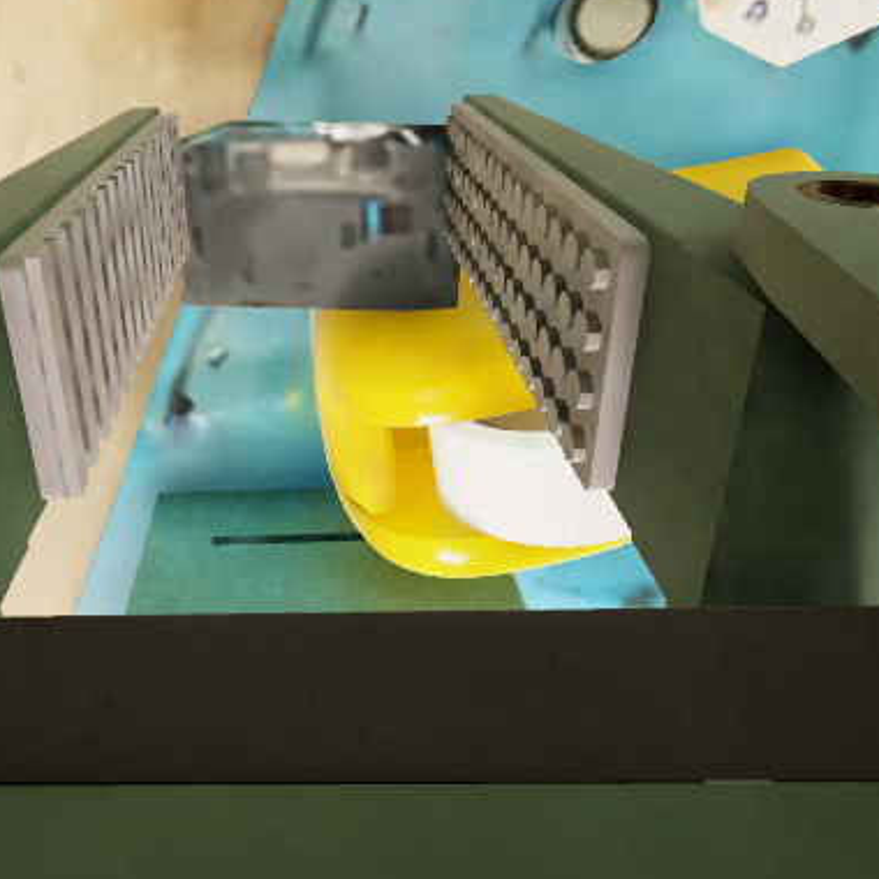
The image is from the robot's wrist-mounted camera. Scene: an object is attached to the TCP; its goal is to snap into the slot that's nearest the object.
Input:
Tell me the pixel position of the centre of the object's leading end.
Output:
(316, 307)
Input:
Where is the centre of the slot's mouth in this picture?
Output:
(323, 537)
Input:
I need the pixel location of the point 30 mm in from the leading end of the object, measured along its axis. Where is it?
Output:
(310, 141)
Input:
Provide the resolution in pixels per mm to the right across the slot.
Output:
4.6
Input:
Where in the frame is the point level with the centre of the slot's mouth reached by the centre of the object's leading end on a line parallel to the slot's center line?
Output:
(325, 576)
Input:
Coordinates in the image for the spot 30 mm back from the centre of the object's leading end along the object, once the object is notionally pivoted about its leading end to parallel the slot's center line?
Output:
(311, 134)
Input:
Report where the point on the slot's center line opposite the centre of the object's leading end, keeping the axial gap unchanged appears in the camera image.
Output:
(315, 284)
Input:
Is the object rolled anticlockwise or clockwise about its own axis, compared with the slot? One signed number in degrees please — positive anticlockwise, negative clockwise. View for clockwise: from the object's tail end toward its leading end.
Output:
-7
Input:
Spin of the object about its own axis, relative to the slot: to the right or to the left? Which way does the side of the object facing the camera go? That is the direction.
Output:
left
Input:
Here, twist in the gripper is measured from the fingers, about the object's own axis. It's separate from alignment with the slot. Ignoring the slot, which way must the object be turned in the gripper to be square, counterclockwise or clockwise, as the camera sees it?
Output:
It must be turned counterclockwise in the gripper.
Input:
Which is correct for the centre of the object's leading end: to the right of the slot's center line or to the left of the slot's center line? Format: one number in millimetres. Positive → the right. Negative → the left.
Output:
+0.1
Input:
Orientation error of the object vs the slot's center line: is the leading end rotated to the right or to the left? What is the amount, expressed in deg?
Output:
0°
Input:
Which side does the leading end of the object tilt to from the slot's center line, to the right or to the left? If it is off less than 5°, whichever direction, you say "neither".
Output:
neither
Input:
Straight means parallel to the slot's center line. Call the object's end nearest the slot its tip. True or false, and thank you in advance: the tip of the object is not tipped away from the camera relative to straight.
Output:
False
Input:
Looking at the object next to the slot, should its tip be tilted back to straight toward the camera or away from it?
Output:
Its tip should be tilted back toward the camera.
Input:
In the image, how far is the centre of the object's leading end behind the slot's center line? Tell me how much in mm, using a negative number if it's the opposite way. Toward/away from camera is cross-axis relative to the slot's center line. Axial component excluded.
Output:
-11.9
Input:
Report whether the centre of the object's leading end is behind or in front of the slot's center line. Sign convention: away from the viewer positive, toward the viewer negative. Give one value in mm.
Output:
-11.9
